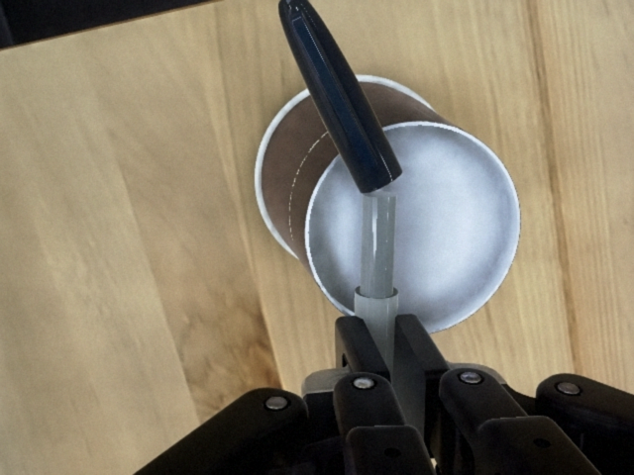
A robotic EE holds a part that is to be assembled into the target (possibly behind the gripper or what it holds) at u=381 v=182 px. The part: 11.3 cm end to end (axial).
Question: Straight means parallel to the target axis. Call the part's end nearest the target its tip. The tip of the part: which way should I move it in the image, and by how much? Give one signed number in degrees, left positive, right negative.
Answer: 28°

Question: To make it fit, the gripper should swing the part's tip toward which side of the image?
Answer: Left

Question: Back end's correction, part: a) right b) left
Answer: a

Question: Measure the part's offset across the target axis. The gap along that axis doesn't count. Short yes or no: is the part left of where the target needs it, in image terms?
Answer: Yes

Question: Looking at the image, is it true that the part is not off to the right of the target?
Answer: Yes

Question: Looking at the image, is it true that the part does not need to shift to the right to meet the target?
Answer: No
